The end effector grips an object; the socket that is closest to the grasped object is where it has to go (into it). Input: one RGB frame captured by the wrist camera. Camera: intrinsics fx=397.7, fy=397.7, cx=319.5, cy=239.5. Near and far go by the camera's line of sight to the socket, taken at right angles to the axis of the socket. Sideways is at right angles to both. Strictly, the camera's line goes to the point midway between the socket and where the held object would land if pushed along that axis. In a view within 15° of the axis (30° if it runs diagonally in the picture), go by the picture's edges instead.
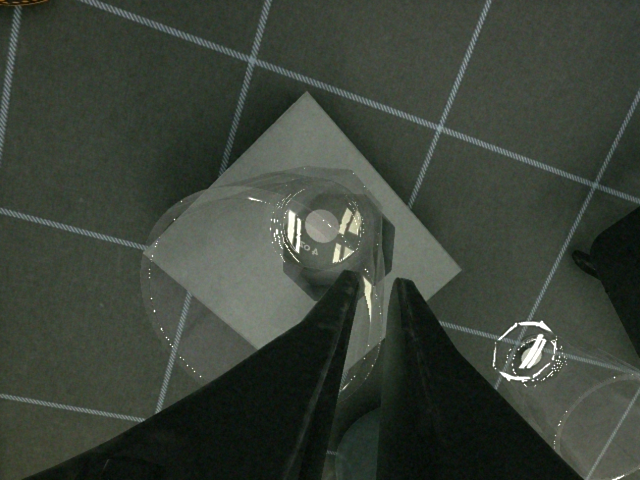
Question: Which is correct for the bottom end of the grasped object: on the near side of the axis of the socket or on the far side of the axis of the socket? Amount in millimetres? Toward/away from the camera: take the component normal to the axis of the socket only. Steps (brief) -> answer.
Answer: Leading end at x=326, y=221, socket at x=339, y=249
Gap along the axis ≈ 15.9 mm
Pushed straight in, it lands at x=321, y=213
Its miss has a component of 40.2 px to the near side
Scale that way ≈ 2.11 px/mm
Offset = 40.2 / 2.11 = 19.1 mm
Answer: 19.1 mm to the near side
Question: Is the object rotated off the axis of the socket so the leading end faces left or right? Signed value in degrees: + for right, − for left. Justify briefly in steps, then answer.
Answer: Leading end at x=326, y=221
50 mm back along its center line: x=283, y=274
If it were straight, that would be at x=350, y=260
The difference has a component of 65.5 px left
At about 3.42 px/mm, that's 65.5 / 3.42 = 19.2 mm
Its rear end leans asin(19.2 / 50) = 23° that way, so its leading end points right
Answer: 23
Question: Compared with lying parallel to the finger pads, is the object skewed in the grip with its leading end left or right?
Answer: Right
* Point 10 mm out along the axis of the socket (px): x=343, y=256
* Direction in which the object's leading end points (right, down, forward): [0.27, -0.36, 0.89]
